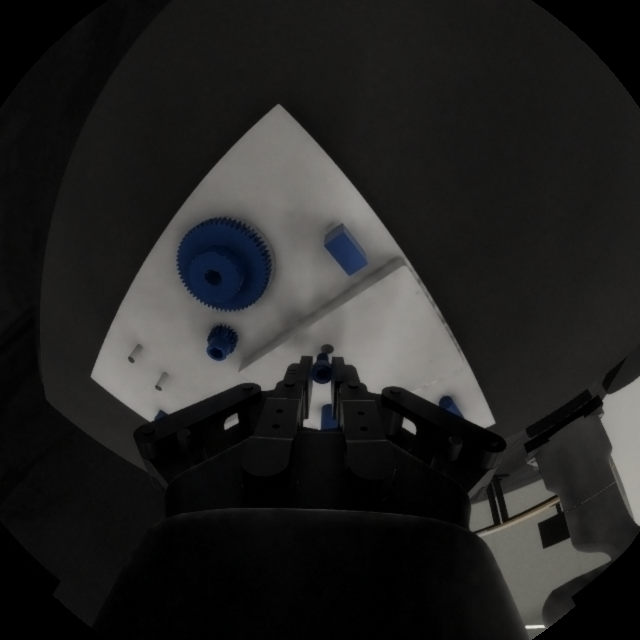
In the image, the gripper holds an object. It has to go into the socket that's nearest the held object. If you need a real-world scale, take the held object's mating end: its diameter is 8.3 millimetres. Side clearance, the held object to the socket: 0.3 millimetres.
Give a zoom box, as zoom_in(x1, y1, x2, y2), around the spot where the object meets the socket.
zoom_in(280, 330, 380, 430)
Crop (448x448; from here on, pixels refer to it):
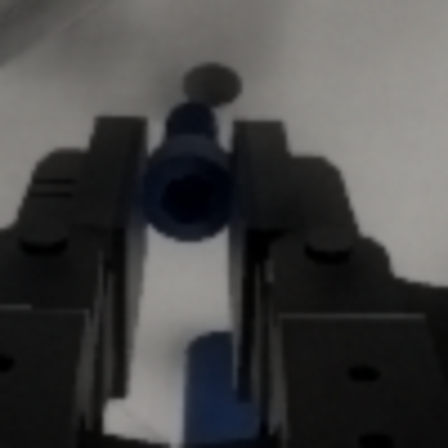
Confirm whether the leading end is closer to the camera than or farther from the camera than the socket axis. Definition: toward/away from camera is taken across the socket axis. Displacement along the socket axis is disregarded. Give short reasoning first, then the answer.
Leading end at [191, 126], socket at [211, 86]
Gap along the axis ≈ 4.1 mm
Pushed straight in, it lands at [192, 107]
Its miss has a component of 22.3 px farther from the camera
Scale that way ≈ 4.67 px/mm
Offset = 22.3 / 4.67 = 4.8 mm
=> farther
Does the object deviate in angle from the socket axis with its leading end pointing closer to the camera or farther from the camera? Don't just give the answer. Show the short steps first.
If it were straight, the object would be seen about 45° from end-on
It's seen about 21° from end-on
Its back end leans 45 - 21 = 24° closer to the camera, so its leading end points farther from the camera
=> farther
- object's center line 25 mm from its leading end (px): [186, 190]
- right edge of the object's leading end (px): [218, 127]
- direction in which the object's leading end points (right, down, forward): [0.03, -0.21, 0.98]
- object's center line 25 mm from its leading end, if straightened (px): [184, 251]
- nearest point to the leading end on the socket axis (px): [210, 104]
